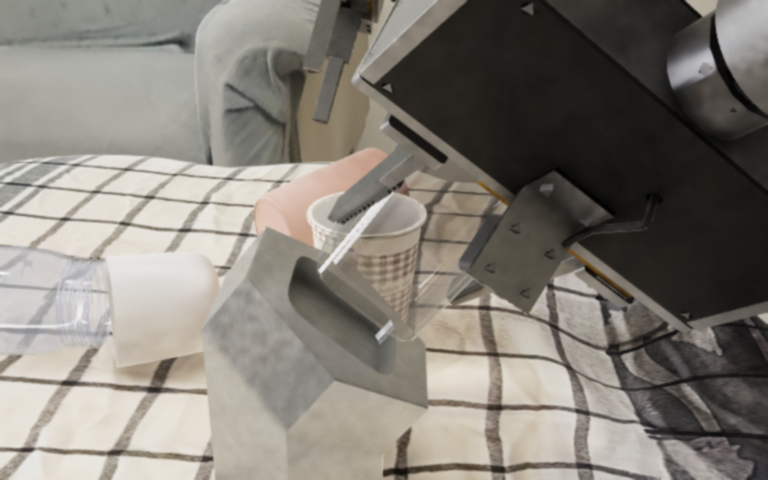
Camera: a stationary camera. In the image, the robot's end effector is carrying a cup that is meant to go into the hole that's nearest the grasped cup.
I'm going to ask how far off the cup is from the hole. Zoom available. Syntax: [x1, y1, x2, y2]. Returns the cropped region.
[180, 110, 520, 450]
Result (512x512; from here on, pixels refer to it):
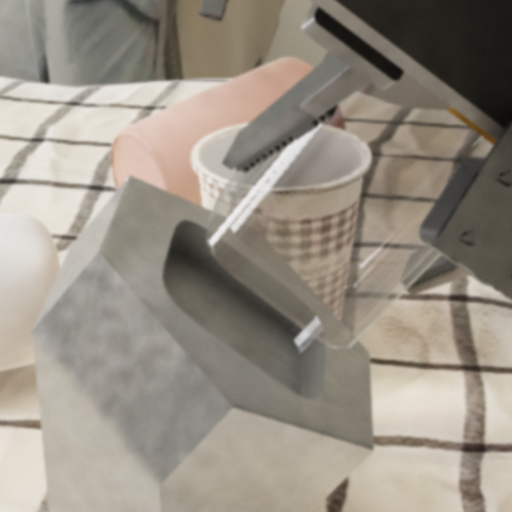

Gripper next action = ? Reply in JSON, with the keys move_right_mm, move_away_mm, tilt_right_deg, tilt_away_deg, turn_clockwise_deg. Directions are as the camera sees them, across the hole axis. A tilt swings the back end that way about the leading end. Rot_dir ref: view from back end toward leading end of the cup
{"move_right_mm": 0.0, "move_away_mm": -0.8, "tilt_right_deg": 1, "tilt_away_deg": -1, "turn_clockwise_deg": -3}

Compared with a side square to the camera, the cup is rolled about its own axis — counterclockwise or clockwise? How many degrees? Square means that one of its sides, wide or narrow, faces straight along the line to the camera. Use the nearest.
12° counterclockwise

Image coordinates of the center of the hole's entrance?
(248, 306)

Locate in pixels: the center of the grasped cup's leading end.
(279, 271)

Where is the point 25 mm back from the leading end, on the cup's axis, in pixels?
(329, 215)

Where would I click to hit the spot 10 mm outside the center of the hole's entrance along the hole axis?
(267, 284)

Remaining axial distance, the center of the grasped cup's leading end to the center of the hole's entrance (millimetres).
15.9 mm

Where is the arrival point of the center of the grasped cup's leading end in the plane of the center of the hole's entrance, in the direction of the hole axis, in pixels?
(248, 305)

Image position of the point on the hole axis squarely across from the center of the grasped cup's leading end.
(279, 272)
